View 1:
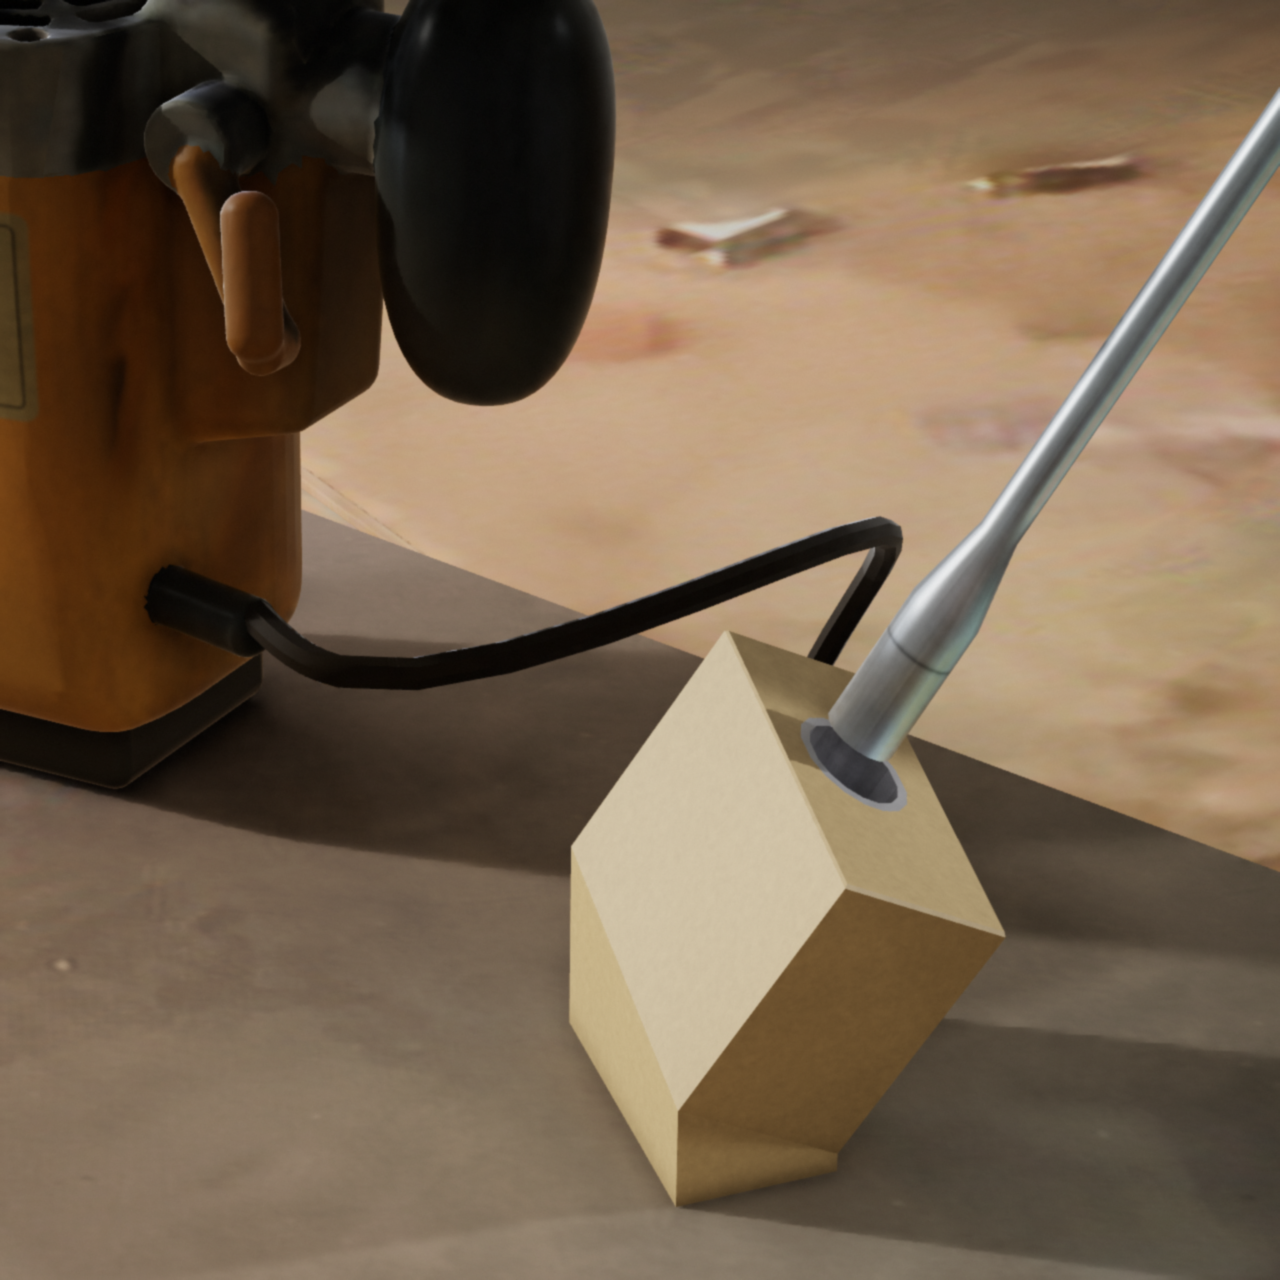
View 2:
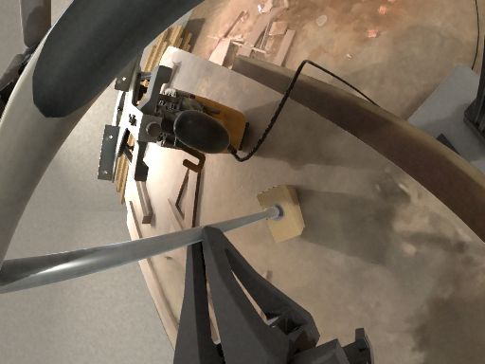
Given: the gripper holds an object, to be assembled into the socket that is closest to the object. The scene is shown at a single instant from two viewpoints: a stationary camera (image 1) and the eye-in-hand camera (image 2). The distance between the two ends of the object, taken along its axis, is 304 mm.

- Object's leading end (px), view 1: [859, 736]
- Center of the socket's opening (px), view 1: [853, 764]
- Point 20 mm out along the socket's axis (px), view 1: [913, 684]
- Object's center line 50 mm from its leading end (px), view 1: [1002, 519]
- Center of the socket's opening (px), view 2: [276, 212]
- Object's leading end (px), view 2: [274, 211]
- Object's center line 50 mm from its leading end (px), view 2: [264, 213]
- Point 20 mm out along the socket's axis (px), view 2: [273, 214]
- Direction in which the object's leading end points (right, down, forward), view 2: [0.35, 0.08, 0.93]
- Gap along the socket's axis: 4.9 mm
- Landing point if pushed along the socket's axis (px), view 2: [275, 211]
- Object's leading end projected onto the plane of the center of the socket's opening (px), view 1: [844, 755]
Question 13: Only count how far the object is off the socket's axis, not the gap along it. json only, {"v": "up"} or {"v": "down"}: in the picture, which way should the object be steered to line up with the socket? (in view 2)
{"v": "down"}
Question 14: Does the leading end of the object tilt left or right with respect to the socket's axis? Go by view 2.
Right
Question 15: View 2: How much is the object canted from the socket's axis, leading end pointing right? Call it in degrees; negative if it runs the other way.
+2
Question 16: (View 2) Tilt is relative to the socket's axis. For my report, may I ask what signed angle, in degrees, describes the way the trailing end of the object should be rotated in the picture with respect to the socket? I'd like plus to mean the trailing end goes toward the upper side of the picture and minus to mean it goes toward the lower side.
-4°
